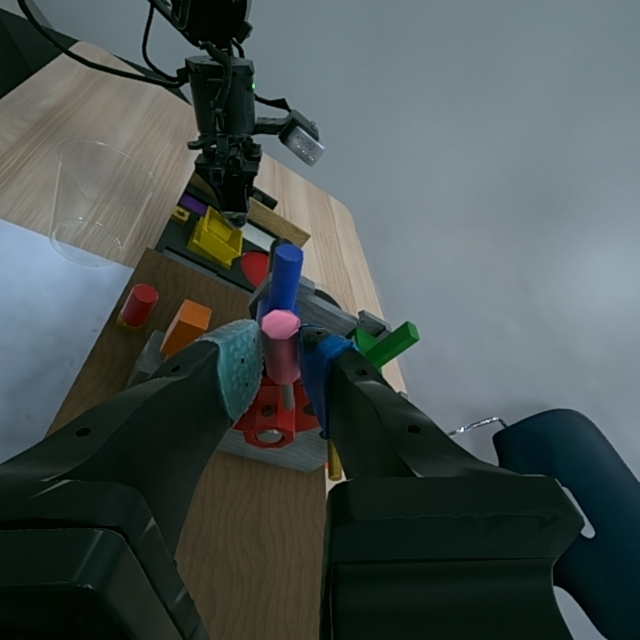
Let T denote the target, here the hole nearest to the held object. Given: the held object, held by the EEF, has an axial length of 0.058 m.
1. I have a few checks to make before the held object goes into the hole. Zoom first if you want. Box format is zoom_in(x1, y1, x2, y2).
zoom_in(240, 330, 340, 430)
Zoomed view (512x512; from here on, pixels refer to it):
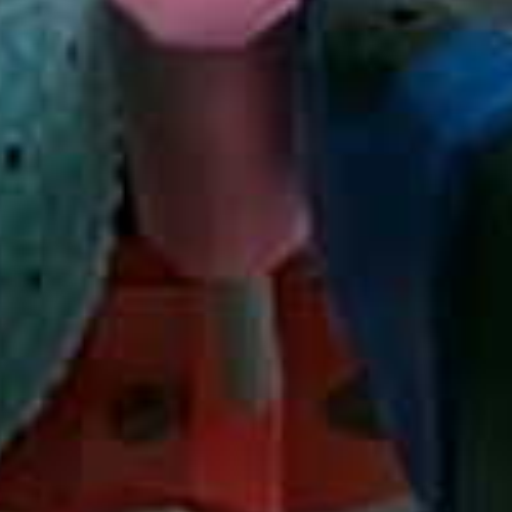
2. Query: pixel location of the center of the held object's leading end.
(246, 396)
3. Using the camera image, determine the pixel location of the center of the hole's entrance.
(138, 414)
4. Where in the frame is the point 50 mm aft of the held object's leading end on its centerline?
(212, 44)
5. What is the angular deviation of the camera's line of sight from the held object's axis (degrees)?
26°
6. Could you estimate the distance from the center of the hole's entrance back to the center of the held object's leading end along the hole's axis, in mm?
1 mm
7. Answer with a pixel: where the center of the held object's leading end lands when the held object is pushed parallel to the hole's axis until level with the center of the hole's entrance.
(247, 404)
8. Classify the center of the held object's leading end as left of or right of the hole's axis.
right
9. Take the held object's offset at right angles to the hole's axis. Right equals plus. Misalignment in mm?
9 mm
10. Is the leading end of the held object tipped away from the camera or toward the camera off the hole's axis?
away
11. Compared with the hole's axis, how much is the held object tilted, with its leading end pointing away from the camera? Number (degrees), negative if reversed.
5
